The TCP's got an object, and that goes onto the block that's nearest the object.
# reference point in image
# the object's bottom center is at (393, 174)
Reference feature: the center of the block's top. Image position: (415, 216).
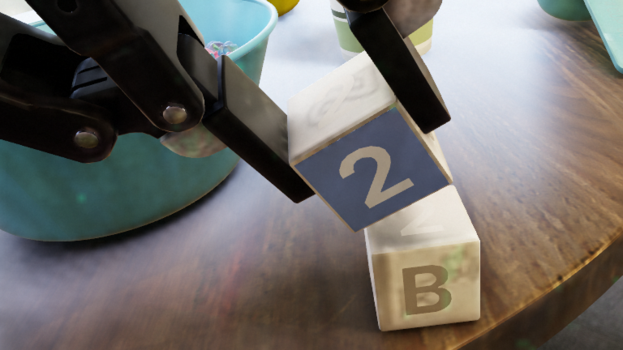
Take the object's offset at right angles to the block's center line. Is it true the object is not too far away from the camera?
Yes

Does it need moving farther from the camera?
Yes.

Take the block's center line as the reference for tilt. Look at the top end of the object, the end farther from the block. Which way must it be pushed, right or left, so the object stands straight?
Right

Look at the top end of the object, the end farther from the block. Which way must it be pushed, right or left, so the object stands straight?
Right

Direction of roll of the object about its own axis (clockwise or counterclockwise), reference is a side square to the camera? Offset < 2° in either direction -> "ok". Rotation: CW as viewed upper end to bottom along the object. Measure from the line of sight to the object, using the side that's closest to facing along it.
clockwise

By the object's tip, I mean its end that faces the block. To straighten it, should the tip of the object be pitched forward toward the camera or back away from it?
The tip should be pitched forward toward the camera.

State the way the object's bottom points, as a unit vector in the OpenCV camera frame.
[0.57, 0.62, 0.54]

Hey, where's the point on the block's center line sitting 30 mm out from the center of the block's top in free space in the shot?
(408, 122)

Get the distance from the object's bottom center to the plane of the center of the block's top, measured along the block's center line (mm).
16

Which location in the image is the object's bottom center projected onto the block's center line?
(412, 169)

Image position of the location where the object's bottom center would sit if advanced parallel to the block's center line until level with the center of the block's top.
(397, 221)

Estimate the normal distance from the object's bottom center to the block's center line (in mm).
6
